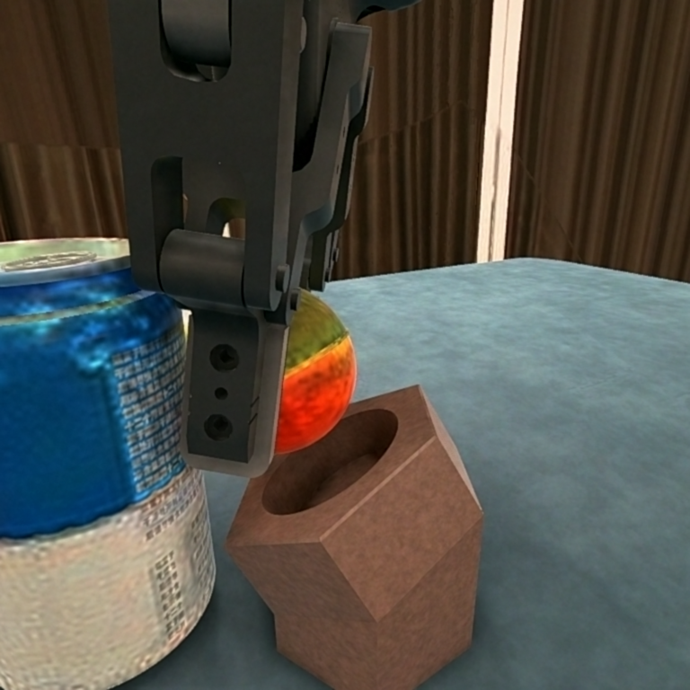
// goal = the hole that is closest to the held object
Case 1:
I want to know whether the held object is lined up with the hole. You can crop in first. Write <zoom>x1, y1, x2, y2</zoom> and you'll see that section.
<zoom>240, 350, 490, 600</zoom>
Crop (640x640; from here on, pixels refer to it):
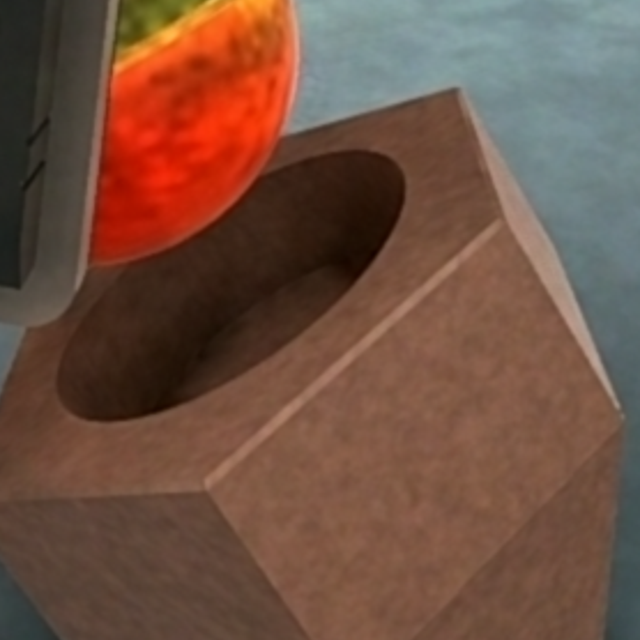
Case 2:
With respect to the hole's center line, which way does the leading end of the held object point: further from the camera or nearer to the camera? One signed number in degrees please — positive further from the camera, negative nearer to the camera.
-3
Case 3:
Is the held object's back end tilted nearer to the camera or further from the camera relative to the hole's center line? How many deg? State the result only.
3 deg further
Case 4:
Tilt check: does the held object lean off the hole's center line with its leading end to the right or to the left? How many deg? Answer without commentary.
5 deg left
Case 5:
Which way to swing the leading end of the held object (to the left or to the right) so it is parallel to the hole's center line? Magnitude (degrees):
5 deg right
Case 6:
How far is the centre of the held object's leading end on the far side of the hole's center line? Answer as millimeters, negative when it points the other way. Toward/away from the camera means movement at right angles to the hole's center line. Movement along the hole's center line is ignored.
6.0
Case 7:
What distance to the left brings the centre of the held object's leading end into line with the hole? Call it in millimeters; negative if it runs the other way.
-1.7
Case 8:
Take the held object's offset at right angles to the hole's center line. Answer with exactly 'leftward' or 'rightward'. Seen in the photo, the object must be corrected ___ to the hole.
rightward
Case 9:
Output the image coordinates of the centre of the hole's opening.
(228, 272)
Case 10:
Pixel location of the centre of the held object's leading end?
(181, 229)
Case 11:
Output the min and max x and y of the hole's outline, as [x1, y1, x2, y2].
[55, 149, 406, 422]
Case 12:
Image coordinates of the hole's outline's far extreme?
(190, 216)
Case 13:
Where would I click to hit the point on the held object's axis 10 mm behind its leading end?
(142, 156)
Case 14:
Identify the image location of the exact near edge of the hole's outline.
(280, 349)
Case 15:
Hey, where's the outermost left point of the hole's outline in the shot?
(56, 393)
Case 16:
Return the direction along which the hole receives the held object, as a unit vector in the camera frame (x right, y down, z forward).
[0.51, 0.83, 0.22]
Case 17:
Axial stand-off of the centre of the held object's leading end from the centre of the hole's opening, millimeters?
5.2 mm
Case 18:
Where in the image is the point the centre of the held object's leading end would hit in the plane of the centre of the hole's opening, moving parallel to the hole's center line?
(205, 265)
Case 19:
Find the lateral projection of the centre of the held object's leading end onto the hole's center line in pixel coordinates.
(204, 236)
